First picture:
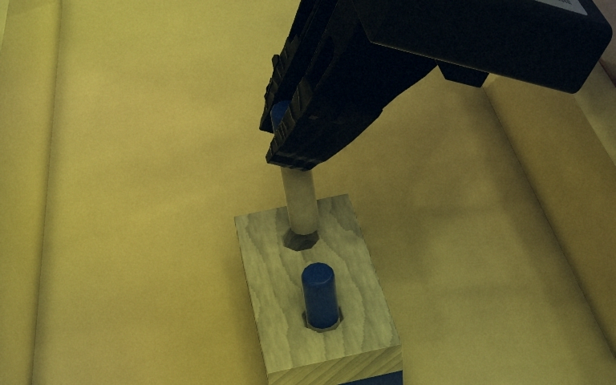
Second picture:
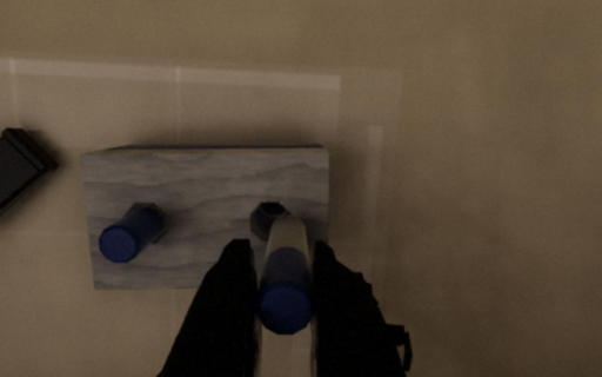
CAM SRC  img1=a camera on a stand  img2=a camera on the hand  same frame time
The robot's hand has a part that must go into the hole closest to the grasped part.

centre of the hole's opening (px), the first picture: (300, 237)
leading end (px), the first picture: (305, 225)
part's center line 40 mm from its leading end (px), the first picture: (288, 120)
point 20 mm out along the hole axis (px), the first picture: (293, 186)
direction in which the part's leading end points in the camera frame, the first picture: [0.11, 0.73, 0.67]
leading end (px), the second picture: (288, 230)
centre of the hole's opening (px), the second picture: (271, 222)
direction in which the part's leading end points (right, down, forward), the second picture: [-0.02, -0.16, 0.99]
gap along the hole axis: 0 mm
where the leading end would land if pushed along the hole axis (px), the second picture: (288, 230)
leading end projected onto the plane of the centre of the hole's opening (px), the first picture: (305, 225)
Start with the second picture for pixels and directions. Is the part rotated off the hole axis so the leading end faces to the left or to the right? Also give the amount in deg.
right, 1 degree
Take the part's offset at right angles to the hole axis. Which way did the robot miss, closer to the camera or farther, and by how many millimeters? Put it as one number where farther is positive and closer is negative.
+2 mm
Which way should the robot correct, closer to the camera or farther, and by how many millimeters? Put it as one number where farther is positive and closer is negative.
-2 mm
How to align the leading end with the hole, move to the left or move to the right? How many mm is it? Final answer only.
left, 5 mm
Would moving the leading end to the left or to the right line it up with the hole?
left
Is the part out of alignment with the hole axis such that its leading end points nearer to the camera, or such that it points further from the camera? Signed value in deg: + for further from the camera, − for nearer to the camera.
1
